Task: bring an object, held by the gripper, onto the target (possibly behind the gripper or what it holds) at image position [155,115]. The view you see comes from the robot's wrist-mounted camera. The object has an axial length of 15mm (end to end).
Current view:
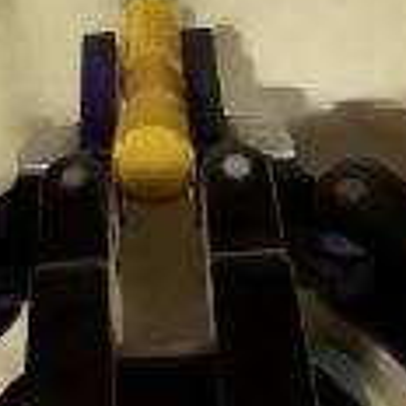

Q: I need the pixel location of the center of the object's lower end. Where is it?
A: [152, 135]

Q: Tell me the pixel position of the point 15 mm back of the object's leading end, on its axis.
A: [153, 167]

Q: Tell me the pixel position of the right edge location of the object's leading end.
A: [192, 133]

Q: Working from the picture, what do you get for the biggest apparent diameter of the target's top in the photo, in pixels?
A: 59 px

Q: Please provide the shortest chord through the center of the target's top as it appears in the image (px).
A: 52 px

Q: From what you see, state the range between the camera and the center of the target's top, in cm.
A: 16.8 cm

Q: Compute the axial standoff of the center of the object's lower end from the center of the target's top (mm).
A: 2.4 mm

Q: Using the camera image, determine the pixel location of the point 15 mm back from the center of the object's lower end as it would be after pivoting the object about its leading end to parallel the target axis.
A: [154, 178]

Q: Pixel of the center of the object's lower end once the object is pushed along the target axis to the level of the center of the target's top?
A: [152, 129]

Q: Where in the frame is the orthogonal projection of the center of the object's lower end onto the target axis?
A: [156, 121]

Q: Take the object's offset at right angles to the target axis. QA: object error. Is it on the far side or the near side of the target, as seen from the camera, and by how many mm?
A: Far side, 3.1 mm

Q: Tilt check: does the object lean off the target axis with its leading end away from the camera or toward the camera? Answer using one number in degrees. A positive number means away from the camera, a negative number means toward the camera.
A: 9

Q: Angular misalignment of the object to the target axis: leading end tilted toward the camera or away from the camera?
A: Away
